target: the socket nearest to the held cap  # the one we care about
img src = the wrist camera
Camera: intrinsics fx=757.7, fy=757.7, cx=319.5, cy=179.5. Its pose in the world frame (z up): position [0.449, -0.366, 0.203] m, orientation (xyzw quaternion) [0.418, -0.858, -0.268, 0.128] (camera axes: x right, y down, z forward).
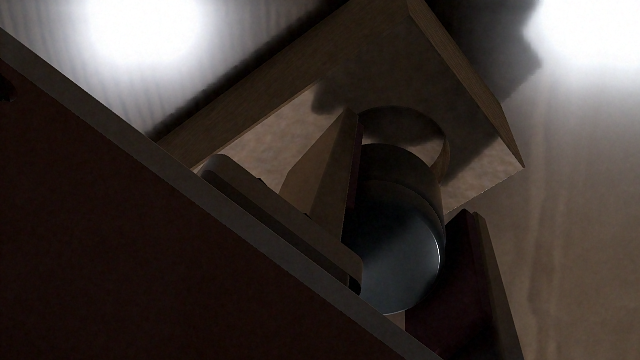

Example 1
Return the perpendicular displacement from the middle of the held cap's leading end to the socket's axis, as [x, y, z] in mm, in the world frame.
[-2.5, -3.3, 0.0]
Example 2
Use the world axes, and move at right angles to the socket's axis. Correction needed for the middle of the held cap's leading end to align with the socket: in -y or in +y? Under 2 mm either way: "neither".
-y
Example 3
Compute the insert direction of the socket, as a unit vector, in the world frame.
[0.00, 0.00, -1.00]
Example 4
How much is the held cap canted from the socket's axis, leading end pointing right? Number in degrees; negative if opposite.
4
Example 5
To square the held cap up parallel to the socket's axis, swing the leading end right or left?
Left
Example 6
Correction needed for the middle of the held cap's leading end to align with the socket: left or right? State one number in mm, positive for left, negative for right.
-4.1
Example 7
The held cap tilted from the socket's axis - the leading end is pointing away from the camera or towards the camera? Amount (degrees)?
Away, 10°
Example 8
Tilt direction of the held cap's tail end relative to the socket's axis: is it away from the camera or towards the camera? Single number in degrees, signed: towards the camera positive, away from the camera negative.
10
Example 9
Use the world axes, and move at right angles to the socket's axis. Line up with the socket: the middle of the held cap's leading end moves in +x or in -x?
-x
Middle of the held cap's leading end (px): (376, 202)
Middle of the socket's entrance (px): (388, 159)
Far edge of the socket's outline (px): (393, 207)
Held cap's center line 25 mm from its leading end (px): (373, 255)
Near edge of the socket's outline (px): (382, 105)
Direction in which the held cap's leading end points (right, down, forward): [0.09, -0.42, 0.90]
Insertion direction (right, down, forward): [0.00, -0.57, 0.82]
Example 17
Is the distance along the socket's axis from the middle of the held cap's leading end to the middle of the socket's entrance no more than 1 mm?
No
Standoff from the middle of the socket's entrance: 19.3 mm
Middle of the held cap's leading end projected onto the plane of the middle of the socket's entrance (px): (372, 159)
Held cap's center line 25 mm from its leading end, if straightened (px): (383, 271)
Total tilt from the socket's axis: 11°
